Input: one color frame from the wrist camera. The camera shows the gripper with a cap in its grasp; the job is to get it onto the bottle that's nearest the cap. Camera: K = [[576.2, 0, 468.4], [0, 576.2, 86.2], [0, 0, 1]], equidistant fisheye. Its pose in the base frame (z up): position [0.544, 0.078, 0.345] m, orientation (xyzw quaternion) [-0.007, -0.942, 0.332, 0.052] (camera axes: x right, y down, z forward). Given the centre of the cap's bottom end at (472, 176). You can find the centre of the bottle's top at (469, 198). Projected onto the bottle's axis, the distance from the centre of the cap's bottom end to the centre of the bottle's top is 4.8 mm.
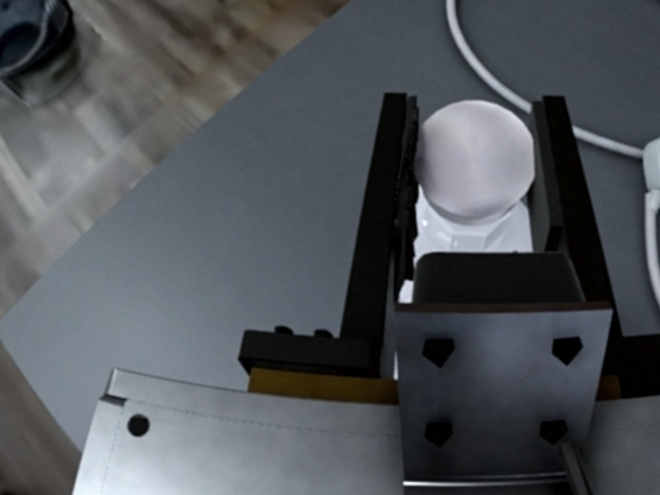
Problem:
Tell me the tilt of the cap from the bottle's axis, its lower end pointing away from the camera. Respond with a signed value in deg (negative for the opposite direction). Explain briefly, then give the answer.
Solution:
If it were straight, the cap would be seen about 31° from end-on
It's seen about 19° from end-on
Its rear end leans 31 - 19 = 12° toward the camera, so its lower end points away from the camera
So: 12
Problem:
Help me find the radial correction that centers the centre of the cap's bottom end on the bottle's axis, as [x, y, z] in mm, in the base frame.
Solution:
[0.7, 5.2, 0.0]
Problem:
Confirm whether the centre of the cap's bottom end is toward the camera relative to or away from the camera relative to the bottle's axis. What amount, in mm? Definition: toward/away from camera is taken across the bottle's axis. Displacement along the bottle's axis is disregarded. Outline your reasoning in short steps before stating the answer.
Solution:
Lower end at (472, 176), bottle at (469, 198)
Gap along the axis ≈ 4.8 mm
Pushed straight on, it lands at (470, 183)
Its miss has a component of 14.8 px away from the camera
Scale that way ≈ 2.84 px/mm
Offset = 14.8 / 2.84 = 5.2 mm
So: Away, 5.2 mm
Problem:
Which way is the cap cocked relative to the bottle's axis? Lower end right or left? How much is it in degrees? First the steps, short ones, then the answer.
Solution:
Lower end at (472, 176)
10 mm back along its center line: (473, 164)
If it were straight, that would be at (475, 158)
The difference has a component of 0.7 px left
At about 3.49 px/mm, that's 0.7 / 3.49 = 0.2 mm
Its rear end leans asin(0.2 / 10) = 1° that way, so its lower end points right
So: Right, 1°
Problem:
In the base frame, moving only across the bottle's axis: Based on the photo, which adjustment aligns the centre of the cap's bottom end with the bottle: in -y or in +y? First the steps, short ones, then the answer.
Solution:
Move right ≈ 0.5 mm, along [-0.98, 0.22, 0.00]
Move away from the camera ≈ -5.2 mm, along [-0.22, -0.98, 0.00]
y: 0.5 × 0.22 + -5.2 × -0.98 = 5.2 mm
So: +y
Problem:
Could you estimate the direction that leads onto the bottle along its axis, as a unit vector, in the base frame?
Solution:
[0.00, 0.00, -1.00]
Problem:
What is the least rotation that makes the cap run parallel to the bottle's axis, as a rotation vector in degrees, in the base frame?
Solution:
[11, -4, 0]
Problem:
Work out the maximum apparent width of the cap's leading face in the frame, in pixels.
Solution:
105 px
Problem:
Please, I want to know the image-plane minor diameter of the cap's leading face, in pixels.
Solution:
98 px
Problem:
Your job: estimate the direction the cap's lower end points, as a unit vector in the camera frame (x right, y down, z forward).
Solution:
[-0.04, 0.47, 0.88]
